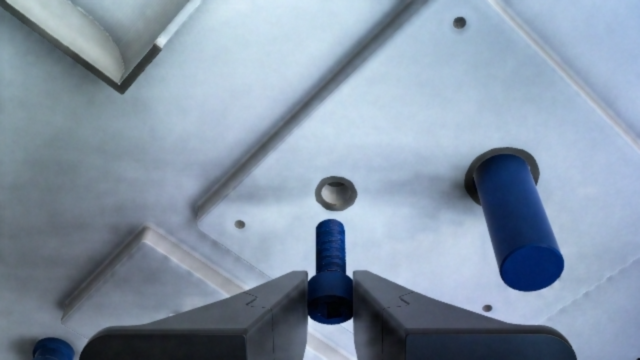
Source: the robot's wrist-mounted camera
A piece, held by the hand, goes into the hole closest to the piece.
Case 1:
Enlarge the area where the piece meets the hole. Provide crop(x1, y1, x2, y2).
crop(240, 140, 420, 320)
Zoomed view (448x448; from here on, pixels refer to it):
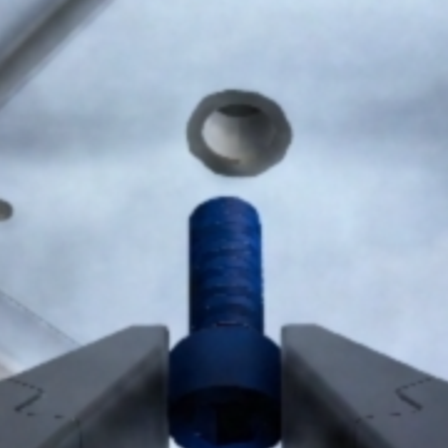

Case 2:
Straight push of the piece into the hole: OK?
No. Tilt the piece's tail end 9° toward the camera, pivoting on its leading end. Move the piece 1.6 mm right. Then guide it straight in.

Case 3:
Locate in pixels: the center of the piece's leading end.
(224, 221)

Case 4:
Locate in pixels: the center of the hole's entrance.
(238, 134)

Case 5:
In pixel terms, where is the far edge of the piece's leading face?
(224, 246)

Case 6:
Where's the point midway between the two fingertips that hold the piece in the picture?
(235, 356)

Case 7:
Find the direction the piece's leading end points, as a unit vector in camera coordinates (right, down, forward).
[0.01, -0.68, 0.73]

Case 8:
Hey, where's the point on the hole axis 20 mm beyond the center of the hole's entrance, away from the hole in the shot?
(239, 237)

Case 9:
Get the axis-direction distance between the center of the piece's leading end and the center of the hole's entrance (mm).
16.6

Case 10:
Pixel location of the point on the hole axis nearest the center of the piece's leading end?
(239, 218)

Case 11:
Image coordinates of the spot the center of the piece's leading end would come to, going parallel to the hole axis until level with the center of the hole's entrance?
(225, 137)
